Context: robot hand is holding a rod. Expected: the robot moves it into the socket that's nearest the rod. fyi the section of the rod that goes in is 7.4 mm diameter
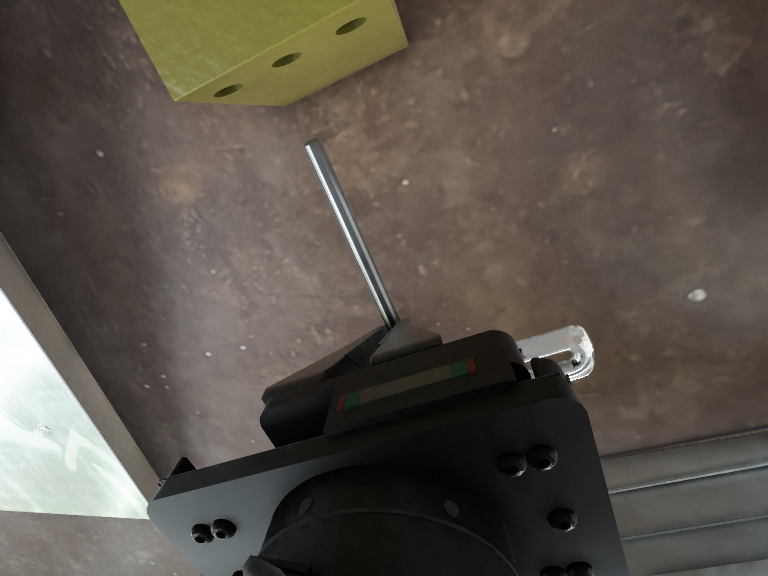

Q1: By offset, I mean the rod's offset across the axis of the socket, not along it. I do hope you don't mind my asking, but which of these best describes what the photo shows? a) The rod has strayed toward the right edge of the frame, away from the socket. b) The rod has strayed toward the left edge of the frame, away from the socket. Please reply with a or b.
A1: b
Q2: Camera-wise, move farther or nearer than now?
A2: Nearer
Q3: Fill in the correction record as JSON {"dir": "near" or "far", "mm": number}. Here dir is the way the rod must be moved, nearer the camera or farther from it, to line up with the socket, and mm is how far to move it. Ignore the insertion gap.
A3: {"dir": "near", "mm": 2.4}
